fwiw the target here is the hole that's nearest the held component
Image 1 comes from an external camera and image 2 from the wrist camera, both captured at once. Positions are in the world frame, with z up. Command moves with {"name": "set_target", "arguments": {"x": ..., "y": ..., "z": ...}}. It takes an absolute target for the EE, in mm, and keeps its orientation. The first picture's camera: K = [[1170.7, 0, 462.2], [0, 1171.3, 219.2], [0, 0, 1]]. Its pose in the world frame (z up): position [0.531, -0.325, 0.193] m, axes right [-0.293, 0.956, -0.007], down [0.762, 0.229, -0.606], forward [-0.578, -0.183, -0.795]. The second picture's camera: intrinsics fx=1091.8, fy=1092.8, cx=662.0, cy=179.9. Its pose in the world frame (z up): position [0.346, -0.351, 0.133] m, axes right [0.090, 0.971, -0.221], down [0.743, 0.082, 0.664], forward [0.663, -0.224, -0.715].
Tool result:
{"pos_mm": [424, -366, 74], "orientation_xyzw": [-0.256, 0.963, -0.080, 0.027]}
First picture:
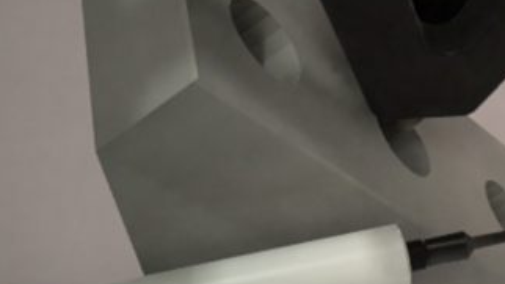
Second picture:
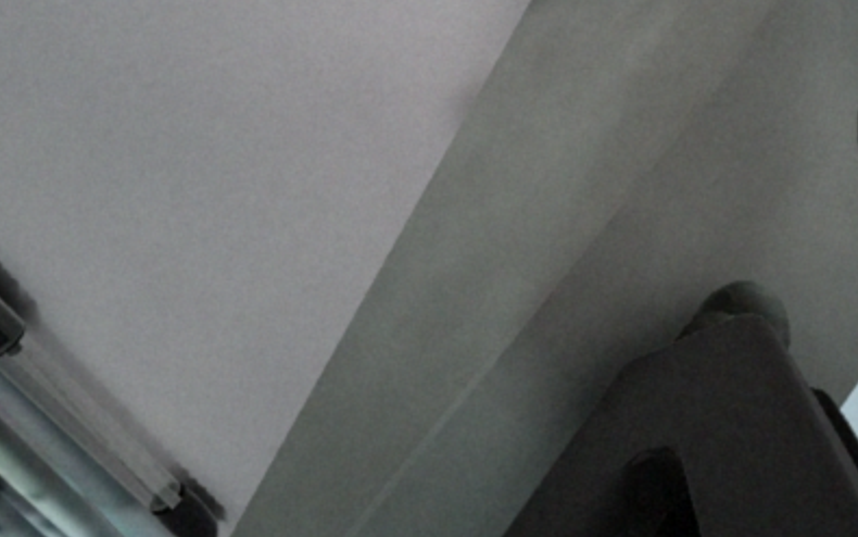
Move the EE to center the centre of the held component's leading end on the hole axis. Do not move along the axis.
{"name": "set_target", "arguments": {"x": 426, "y": -363, "z": 72}}
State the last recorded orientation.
[-0.256, 0.963, -0.080, 0.027]
